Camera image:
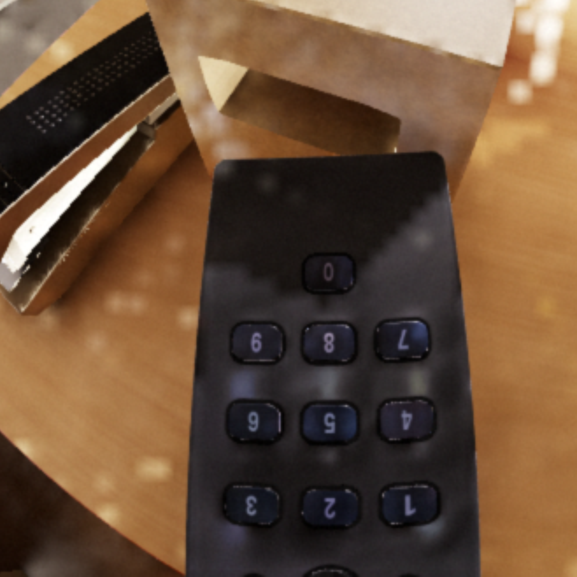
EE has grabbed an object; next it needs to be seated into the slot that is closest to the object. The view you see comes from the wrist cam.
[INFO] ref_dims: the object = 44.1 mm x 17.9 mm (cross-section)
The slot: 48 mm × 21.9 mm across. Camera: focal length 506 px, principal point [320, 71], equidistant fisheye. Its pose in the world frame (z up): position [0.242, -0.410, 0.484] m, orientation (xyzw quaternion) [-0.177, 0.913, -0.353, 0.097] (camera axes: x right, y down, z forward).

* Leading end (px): [330, 174]
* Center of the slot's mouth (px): [295, 113]
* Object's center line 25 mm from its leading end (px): [331, 294]
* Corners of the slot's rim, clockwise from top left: [196, 52], [402, 115], [392, 172], [214, 111]
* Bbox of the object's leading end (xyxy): [217, 148, 440, 194]
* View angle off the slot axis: 58 deg
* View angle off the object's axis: 62 deg
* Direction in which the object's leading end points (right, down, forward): [0.00, -0.77, 0.64]
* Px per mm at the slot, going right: 4.4
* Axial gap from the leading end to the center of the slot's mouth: 13 mm
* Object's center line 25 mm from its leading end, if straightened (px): [276, 282]
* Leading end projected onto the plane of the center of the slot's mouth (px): [352, 128]
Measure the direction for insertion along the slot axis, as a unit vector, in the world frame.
[0.00, -1.00, 0.00]
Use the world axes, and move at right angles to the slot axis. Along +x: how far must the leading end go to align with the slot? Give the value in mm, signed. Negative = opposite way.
+14
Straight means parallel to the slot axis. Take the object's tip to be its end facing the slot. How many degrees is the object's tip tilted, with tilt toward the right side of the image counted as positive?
-23°
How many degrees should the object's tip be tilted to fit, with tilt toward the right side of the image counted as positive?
23°
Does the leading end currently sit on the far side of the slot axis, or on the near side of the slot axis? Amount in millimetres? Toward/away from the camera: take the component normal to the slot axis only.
6 mm to the near side
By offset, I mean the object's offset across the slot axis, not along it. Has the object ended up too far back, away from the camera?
No
